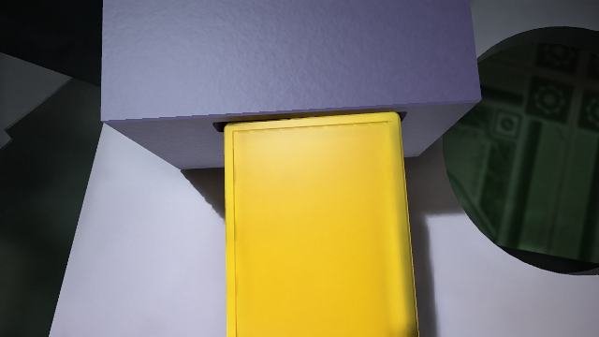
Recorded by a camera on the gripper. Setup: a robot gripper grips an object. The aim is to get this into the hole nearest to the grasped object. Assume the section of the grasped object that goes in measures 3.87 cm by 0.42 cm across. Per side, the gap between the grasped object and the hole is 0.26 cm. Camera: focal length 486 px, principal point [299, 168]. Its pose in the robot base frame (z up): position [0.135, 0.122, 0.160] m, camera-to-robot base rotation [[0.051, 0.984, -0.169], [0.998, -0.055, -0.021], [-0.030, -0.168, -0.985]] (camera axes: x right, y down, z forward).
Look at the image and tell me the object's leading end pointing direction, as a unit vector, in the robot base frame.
[-1.00, 0.01, -0.01]
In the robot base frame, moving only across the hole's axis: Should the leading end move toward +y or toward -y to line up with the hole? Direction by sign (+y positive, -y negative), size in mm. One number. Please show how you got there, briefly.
Move to the right ≈ -0.1 mm, along [0.00, 1.00, 0.01]
Move further from the camera ≈ 5.1 mm, along [0.00, 0.01, -1.00]
y: -0.1 × 1.0 + 5.1 × 0.01 = 0.0 mm
=> 0.0
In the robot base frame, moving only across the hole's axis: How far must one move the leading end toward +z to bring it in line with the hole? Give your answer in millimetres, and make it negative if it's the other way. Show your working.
Move to the right ≈ -0.1 mm, along [0.00, 1.00, 0.01]
Move further from the camera ≈ 5.1 mm, along [0.00, 0.01, -1.00]
z: -0.1 × 0.01 + 5.1 × -1.0 = -5.1 mm
=> -5.1
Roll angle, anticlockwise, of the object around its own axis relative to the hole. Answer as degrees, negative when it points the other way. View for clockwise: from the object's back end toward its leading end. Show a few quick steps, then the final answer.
Across its leading end, its midline runs from [225, 124] to [398, 110]
Matched to the hole, that would run from [222, 121] to [397, 113]
So it's rolled about 7° anticlockwise
=> +7
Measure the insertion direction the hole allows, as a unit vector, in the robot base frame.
[-1.00, 0.00, 0.00]
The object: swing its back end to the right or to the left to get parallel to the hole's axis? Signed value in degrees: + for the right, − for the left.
+1
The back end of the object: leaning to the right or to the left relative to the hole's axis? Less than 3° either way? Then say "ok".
ok
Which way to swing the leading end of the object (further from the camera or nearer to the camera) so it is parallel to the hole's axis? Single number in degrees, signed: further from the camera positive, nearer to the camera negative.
-1
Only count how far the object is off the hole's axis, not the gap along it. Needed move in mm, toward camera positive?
-5.1 mm
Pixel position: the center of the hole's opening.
[309, 122]
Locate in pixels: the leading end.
[309, 117]
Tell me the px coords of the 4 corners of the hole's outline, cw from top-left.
[210, 122], [409, 111], [401, 122], [218, 132]
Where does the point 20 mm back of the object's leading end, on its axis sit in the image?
[314, 208]
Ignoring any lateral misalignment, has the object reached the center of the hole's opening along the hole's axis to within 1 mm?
yes
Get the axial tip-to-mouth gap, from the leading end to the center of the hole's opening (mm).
0.3
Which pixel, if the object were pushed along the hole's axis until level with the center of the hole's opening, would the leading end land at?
[309, 116]
